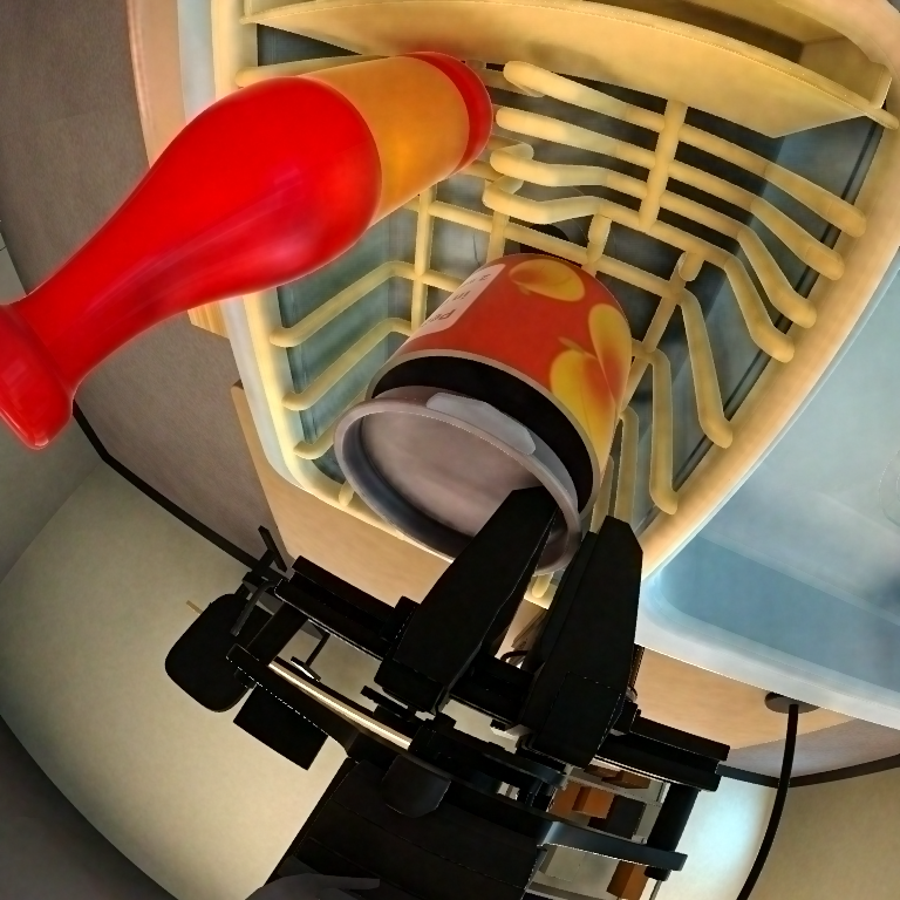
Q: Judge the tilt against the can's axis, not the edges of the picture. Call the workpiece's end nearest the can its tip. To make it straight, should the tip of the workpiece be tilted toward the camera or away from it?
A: The tip should be tilted 3.5° away from the camera.
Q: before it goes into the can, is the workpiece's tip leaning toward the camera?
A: yes
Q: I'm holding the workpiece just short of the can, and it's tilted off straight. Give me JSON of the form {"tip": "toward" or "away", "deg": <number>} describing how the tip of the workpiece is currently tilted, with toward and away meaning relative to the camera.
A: {"tip": "toward", "deg": 3.5}
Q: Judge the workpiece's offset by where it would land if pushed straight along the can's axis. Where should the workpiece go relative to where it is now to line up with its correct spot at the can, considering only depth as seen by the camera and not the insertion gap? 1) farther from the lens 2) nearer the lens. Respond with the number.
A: 2
